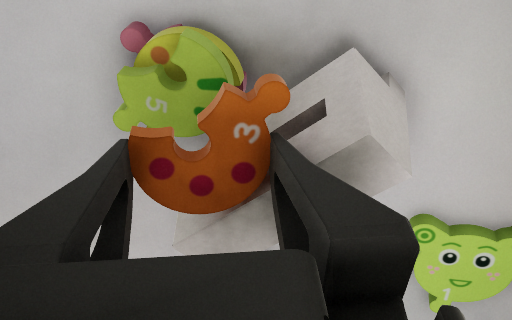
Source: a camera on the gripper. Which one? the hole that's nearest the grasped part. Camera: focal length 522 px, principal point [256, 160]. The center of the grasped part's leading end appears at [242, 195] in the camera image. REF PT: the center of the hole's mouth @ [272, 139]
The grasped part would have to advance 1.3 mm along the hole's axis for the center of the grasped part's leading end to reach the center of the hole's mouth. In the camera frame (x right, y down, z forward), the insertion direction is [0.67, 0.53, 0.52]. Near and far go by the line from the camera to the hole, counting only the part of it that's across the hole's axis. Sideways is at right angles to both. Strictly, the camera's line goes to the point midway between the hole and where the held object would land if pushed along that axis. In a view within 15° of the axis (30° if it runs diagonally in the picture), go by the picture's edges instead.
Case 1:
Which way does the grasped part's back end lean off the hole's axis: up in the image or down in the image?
Up
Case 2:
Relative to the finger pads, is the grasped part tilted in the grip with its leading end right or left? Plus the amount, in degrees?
36° right
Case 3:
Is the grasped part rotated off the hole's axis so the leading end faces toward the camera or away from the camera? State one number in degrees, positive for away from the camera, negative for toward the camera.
-5
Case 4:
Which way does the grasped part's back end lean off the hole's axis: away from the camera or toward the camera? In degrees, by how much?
5° away
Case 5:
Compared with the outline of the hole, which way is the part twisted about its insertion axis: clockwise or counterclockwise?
It's twisted counterclockwise.
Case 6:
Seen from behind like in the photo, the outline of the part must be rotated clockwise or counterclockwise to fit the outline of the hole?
clockwise
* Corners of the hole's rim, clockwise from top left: [226, 160], [324, 97], [326, 115], [225, 178]
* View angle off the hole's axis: 59°
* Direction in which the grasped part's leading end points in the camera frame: [0.58, 0.69, 0.43]
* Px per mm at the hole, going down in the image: 2.6
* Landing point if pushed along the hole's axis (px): [244, 197]
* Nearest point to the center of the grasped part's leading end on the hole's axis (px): [270, 137]
